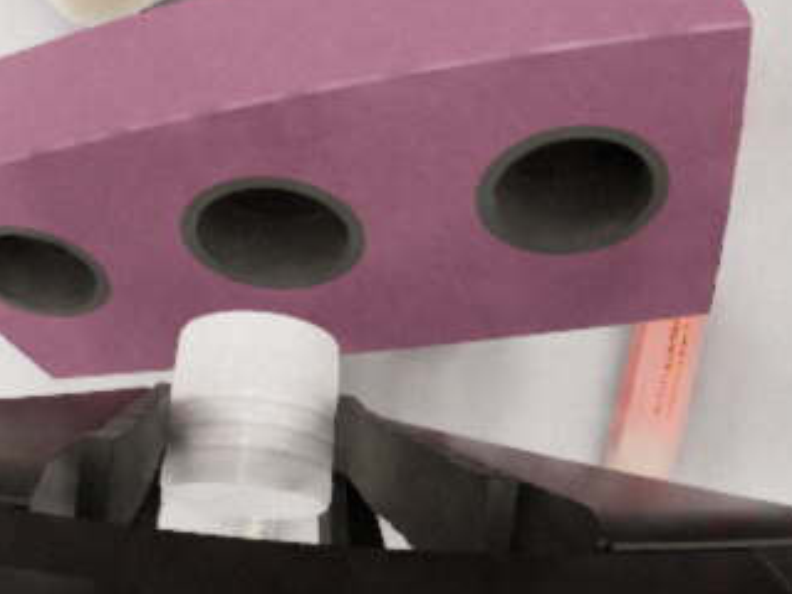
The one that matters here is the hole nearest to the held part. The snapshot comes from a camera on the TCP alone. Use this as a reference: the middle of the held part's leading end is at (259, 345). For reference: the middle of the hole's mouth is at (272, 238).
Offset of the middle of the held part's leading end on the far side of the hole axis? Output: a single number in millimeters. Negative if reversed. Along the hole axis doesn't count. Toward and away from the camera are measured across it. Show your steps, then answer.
Leading end at (259, 345), hole at (272, 238)
Gap along the axis ≈ 20.5 mm
Pushed straight in, it lands at (271, 240)
Its miss has a component of 2.6 px away from the camera
Scale that way ≈ 3.47 px/mm
Offset = 2.6 / 3.47 = 0.7 mm
=> 0.7
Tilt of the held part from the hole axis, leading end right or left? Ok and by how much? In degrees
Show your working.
Leading end at (259, 345)
20 mm back along its center line: (247, 468)
If it were straight, that would be at (245, 464)
The difference has a component of 2.0 px right
At about 6.82 px/mm, that's 2.0 / 6.82 = 0.3 mm
Its tail end leans asin(0.3 / 20) = 1° that way, so its leading end points left
=> left, 1°
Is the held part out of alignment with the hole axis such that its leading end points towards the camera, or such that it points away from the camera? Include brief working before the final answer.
If it were straight, the held part would be seen about 61° from end-on
It's seen about 67° from end-on
Its tail end leans 67 - 61 = 6° away from the camera, so its leading end points towards the camera
=> towards
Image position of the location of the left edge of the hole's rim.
(195, 229)
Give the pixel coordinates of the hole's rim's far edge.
(267, 280)
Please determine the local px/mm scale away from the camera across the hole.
3.5
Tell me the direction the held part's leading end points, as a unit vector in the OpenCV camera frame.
[0.08, -0.88, 0.46]
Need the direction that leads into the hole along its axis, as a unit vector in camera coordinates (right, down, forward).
[0.09, -0.83, 0.55]
